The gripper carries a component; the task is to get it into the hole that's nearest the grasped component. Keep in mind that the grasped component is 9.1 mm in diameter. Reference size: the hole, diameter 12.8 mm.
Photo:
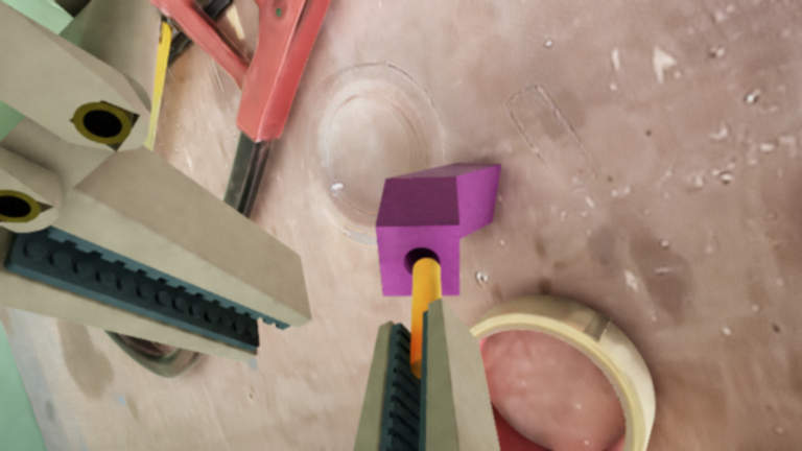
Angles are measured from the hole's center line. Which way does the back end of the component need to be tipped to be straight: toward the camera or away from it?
The back end needs to be tipped toward the camera.
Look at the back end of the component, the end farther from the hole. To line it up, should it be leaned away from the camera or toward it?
Toward it
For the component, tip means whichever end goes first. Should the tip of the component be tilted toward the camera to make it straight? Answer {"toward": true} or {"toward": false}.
{"toward": false}
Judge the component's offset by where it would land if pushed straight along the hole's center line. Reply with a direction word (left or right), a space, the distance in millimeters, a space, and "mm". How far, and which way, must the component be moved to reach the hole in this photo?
left 1.7 mm
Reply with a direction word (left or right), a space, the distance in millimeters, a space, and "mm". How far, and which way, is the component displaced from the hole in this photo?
right 1.7 mm
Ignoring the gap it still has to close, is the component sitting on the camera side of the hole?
Yes
